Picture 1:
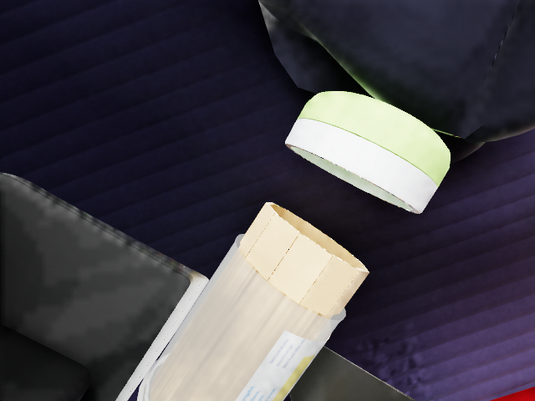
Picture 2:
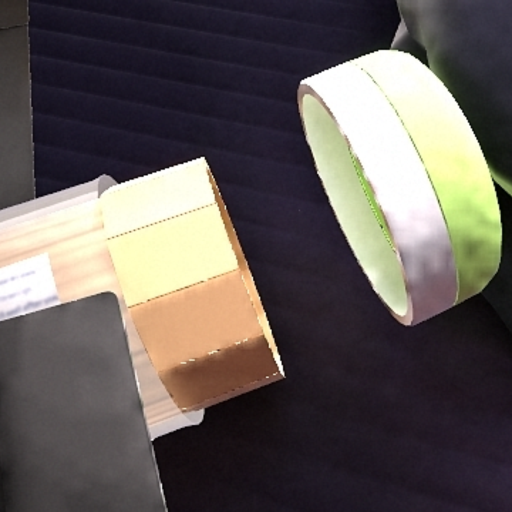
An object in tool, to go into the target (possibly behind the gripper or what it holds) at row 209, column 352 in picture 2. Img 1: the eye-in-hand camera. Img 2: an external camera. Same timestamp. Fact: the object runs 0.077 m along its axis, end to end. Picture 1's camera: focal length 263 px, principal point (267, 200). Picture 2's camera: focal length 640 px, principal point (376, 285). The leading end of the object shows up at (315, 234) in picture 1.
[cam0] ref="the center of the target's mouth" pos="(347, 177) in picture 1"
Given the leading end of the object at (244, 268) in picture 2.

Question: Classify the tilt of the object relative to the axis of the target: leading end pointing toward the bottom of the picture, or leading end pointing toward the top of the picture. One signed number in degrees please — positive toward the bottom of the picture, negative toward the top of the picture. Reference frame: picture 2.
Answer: 5
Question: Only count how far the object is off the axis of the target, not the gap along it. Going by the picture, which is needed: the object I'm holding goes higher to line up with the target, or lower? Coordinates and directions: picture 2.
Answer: higher
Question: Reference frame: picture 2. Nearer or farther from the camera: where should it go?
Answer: nearer
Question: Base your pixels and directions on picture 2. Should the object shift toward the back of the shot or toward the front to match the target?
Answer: Toward the front
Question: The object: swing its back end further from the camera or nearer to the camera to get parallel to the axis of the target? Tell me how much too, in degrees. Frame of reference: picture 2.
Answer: 1 deg nearer
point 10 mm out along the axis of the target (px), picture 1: (331, 205)
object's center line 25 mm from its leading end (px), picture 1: (274, 294)
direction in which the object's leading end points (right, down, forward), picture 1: [0.54, -0.83, -0.11]
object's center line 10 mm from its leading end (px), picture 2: (187, 289)
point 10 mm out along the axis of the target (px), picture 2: (299, 232)
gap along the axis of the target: 21 mm
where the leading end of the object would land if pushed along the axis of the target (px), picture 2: (355, 218)
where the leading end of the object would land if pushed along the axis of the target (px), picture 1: (348, 178)
